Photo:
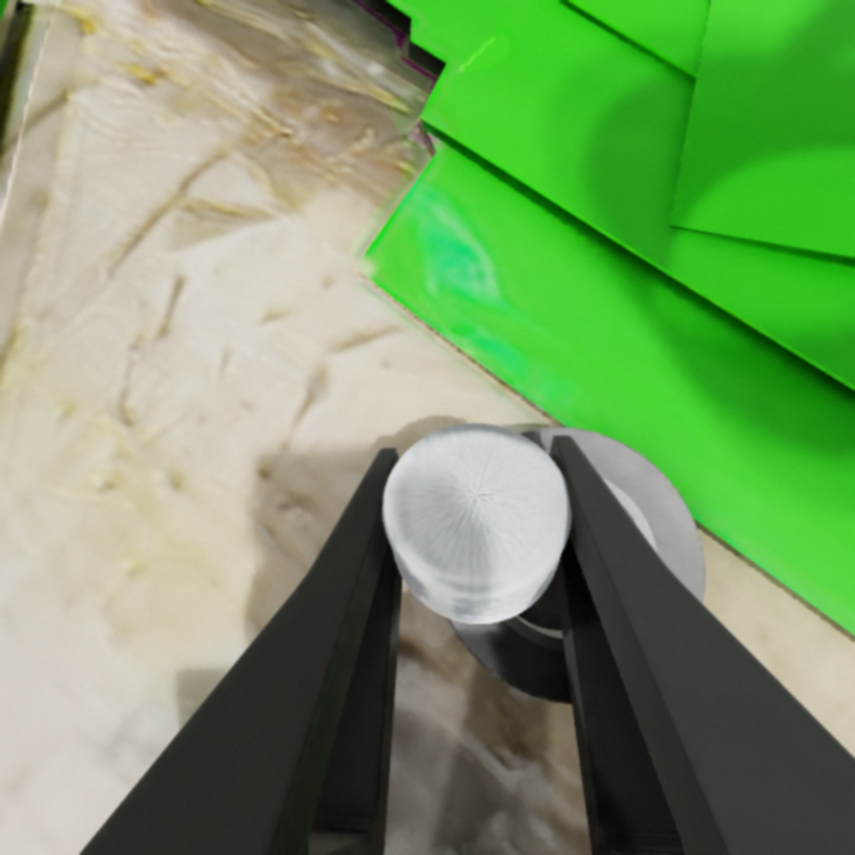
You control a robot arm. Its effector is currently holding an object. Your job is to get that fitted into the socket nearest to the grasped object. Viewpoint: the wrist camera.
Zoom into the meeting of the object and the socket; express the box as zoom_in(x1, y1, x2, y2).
zoom_in(300, 270, 810, 780)
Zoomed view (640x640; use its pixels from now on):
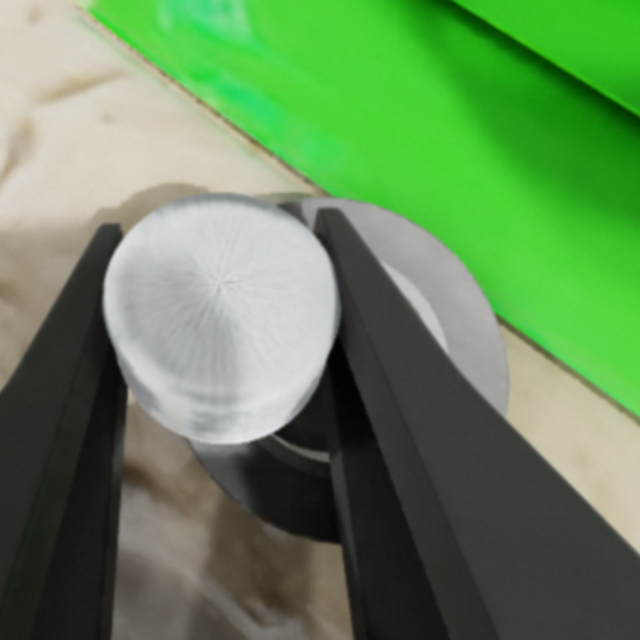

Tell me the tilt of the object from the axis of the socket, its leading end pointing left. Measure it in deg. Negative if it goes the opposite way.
-1

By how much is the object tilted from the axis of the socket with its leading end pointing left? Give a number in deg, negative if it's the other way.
-1

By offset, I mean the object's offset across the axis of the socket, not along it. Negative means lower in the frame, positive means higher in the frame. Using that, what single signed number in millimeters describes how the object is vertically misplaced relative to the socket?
+3.4 mm

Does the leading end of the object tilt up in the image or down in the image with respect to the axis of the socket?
Down

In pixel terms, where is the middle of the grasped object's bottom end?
(219, 334)

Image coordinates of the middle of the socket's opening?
(333, 357)

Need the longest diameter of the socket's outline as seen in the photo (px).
210

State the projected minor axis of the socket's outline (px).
193

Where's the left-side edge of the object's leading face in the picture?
(117, 335)

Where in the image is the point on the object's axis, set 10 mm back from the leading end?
(219, 308)

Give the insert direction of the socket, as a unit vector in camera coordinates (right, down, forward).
[0.08, 0.27, 0.96]

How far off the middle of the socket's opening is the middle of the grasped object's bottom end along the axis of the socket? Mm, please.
Unclear from nearly end-on: about 8 to 19 mm. A side view would help.

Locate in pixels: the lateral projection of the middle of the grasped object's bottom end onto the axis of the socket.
(348, 357)

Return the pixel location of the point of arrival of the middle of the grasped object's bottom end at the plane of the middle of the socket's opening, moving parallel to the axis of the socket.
(217, 336)

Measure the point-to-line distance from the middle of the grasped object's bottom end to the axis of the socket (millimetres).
19.4
